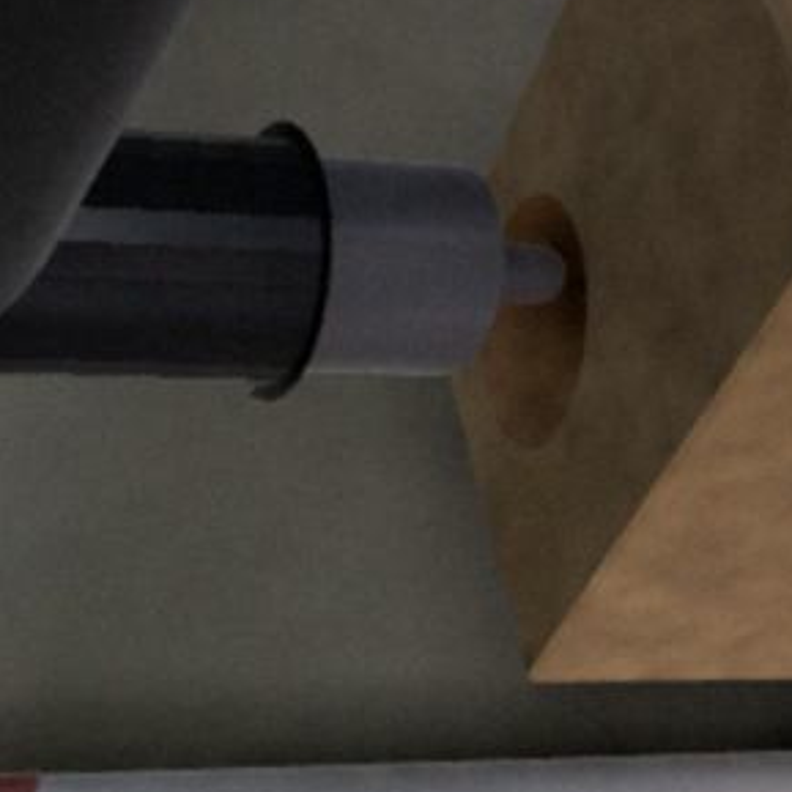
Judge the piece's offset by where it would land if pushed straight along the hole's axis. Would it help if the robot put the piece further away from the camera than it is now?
Yes
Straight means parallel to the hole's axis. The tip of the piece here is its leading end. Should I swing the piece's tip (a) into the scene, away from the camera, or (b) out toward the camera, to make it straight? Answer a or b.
b
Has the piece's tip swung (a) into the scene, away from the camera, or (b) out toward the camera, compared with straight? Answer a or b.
a
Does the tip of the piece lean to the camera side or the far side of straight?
It leans to the far side, by 8°.
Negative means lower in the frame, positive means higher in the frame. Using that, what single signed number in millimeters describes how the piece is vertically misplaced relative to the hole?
+3.8 mm
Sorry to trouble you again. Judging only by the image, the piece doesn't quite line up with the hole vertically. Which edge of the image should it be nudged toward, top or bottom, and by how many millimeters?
Bottom, 3.8 mm
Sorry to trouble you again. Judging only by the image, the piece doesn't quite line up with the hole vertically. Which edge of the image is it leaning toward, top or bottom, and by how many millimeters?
Top, 3.8 mm
